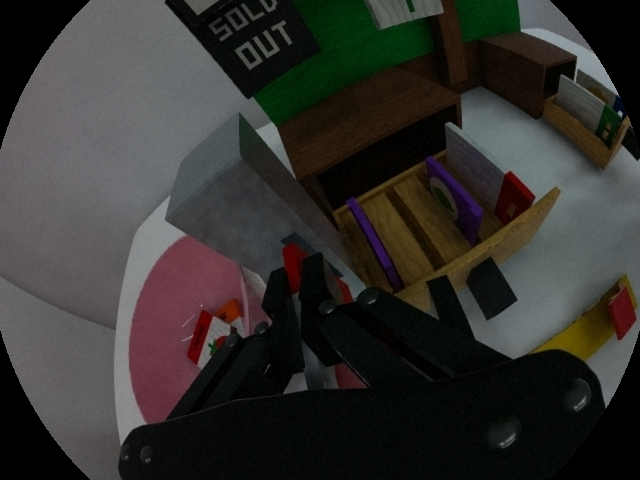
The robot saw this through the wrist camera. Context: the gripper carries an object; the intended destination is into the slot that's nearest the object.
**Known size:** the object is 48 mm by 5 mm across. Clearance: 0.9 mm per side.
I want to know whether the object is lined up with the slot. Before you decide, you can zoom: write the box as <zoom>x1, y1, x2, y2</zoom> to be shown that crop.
<zoom>150, 190, 420, 460</zoom>
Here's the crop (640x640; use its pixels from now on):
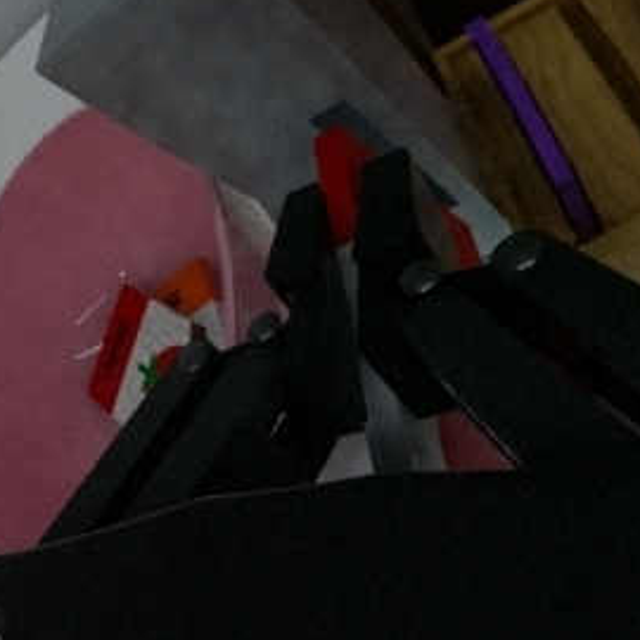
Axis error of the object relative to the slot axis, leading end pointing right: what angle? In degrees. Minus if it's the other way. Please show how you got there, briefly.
Leading end at (405, 190)
30 mm back along its center line: (448, 349)
If it were straight, that would be at (462, 347)
The difference has a component of 14.0 px left
At about 6.47 px/mm, that's 14.0 / 6.47 = 2.2 mm
Its back end leans asin(2.2 / 30) = 4° that way, so its leading end points right
=> 4
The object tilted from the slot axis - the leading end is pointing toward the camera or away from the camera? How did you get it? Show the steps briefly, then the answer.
If it were straight, the object would be seen about 61° from end-on
It's seen about 59° from end-on
Its back end leans 61 - 59 = 2° toward the camera, so its leading end points away from the camera
=> away
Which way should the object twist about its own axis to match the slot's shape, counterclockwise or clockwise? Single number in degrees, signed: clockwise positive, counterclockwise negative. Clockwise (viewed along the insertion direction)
3
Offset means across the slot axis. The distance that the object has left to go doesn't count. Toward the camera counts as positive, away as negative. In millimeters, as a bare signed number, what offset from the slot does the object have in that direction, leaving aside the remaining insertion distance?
1.6
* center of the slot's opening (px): (398, 170)
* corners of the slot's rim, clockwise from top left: (307, 120), (344, 98), (460, 203), (434, 217)
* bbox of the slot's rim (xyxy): [307, 98, 460, 217]
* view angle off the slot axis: 59 degrees
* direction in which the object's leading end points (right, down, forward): [-0.22, -0.75, 0.62]
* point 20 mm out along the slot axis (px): (432, 265)
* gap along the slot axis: 5.4 mm
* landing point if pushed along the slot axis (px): (396, 166)
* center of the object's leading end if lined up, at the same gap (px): (406, 194)
